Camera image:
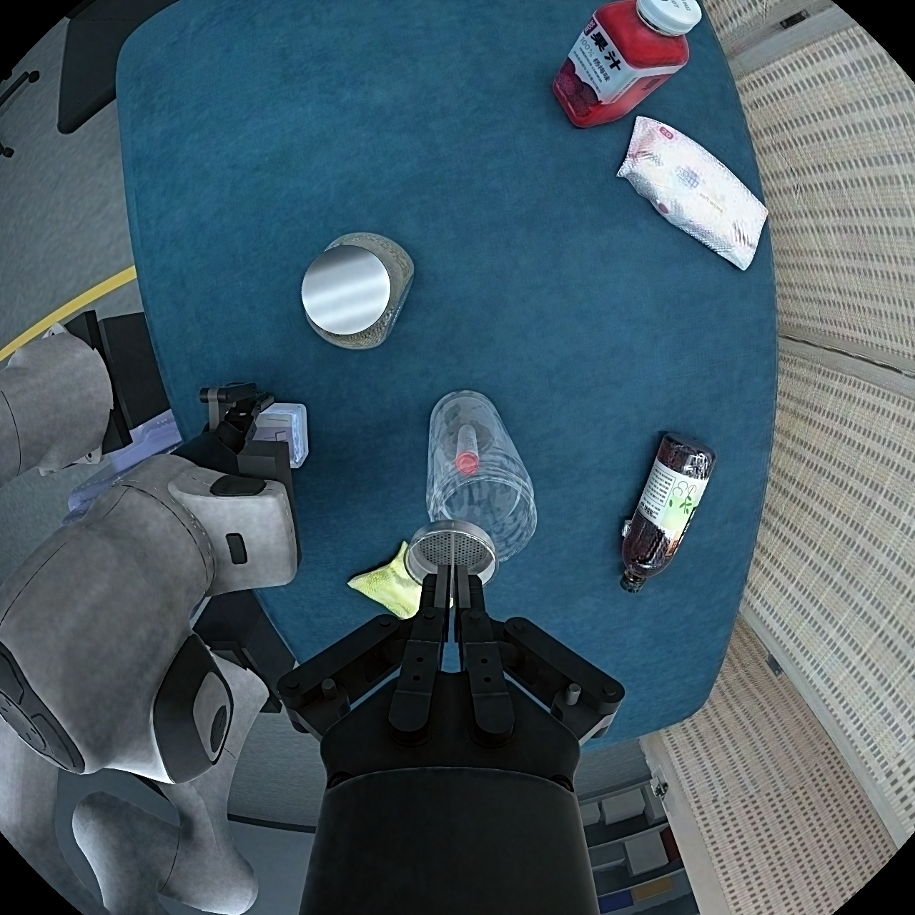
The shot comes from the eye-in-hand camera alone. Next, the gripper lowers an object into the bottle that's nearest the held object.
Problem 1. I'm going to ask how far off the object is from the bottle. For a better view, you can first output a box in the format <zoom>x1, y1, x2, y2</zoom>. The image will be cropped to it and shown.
<zoom>350, 390, 630, 670</zoom>
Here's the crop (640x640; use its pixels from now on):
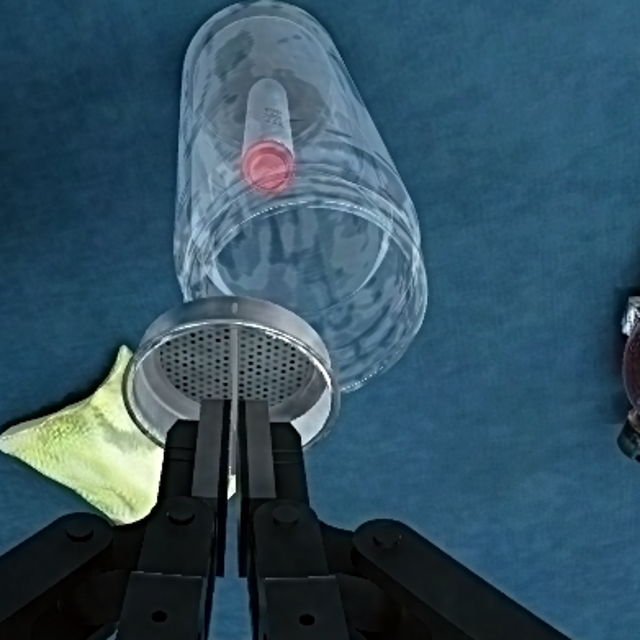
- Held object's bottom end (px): [234, 360]
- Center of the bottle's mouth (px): [309, 307]
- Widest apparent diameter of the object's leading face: 181 px
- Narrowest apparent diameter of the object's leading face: 127 px
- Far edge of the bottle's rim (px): [318, 393]
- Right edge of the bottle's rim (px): [417, 291]
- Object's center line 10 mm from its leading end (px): [231, 390]
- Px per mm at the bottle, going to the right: 4.1
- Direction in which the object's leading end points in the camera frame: [0.06, -0.53, 0.85]
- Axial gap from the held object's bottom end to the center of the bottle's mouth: 6.2 mm
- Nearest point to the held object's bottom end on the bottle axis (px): [312, 320]
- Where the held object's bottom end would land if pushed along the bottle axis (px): [233, 346]
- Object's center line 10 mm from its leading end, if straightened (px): [235, 385]

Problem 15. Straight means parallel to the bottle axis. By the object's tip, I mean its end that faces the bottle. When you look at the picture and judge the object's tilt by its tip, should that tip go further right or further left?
The tip should go further left.

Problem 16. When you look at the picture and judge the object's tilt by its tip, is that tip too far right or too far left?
The tip is too far right.

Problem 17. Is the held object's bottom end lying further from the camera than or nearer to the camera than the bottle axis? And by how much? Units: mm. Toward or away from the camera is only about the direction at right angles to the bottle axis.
Further, 8.6 mm

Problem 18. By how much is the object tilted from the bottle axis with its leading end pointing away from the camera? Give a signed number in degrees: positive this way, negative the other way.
-9

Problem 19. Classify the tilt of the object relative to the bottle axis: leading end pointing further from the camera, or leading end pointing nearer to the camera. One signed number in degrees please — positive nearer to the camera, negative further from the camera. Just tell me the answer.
9
